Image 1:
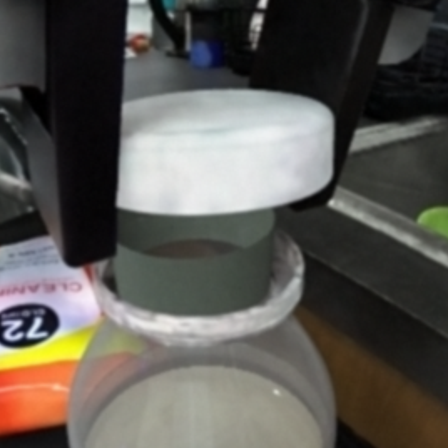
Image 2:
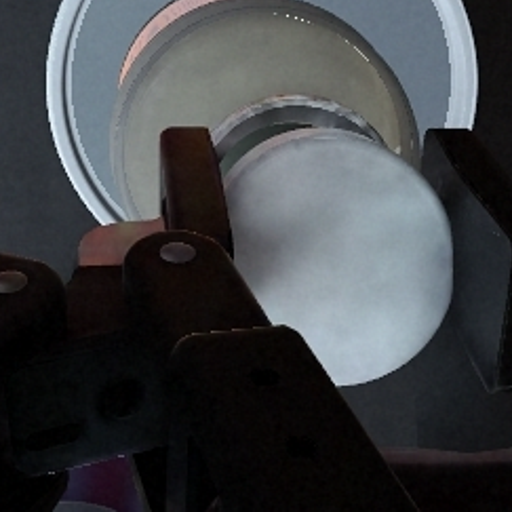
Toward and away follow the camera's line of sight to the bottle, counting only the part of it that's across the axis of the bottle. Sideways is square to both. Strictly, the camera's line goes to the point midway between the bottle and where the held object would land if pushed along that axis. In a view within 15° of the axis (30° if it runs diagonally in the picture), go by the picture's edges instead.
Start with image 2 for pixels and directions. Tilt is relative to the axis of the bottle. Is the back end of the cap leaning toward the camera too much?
Yes
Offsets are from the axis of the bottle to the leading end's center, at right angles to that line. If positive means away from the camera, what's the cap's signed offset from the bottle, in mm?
+2.6 mm
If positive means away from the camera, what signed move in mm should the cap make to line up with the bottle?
-2.6 mm
